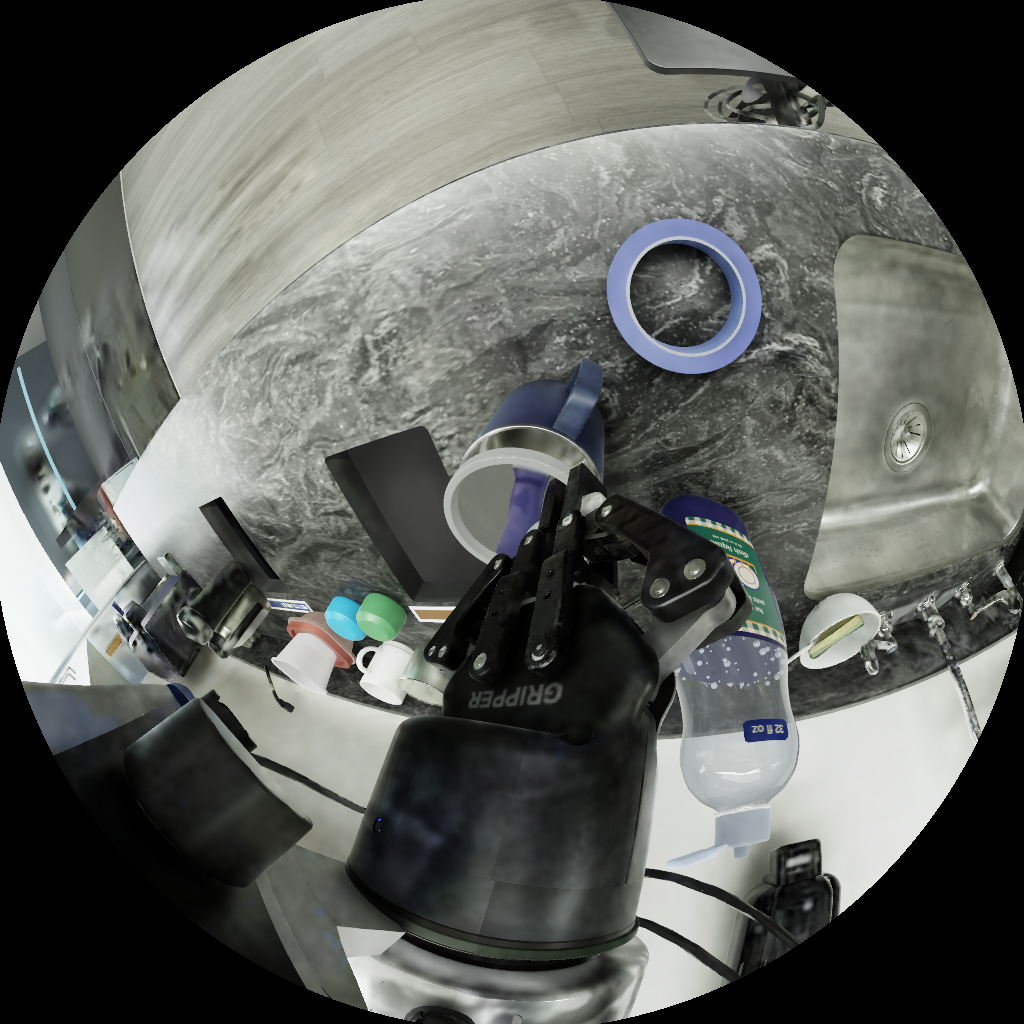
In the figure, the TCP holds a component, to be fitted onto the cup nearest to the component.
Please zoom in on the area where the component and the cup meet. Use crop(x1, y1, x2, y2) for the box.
crop(400, 390, 650, 640)
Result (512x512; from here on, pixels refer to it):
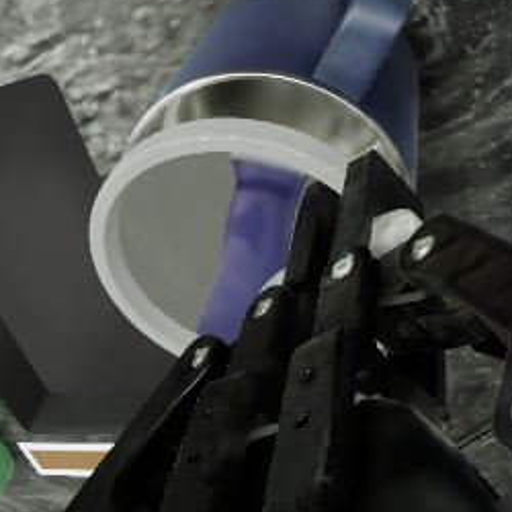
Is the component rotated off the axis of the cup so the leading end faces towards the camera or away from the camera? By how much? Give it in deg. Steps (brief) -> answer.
If it were straight, the component would be seen about 39° from end-on
It's seen about 44° from end-on
Its rear end leans 44 - 39 = 5° away from the camera, so its leading end points towards the camera
So: Towards, 5°
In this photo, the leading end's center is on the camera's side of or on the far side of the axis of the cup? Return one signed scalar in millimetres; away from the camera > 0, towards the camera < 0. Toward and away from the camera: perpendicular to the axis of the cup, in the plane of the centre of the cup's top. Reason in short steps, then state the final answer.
Leading end at (250, 257), cup at (261, 214)
Gap along the axis ≈ 12.4 mm
Pushed straight on, it lands at (258, 231)
Its miss has a component of 17.3 px away from the camera
Scale that way ≈ 2.79 px/mm
Offset = 17.3 / 2.79 = 6.2 mm
So: 6.2
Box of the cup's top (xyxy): [117, 72, 416, 327]
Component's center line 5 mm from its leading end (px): (246, 269)
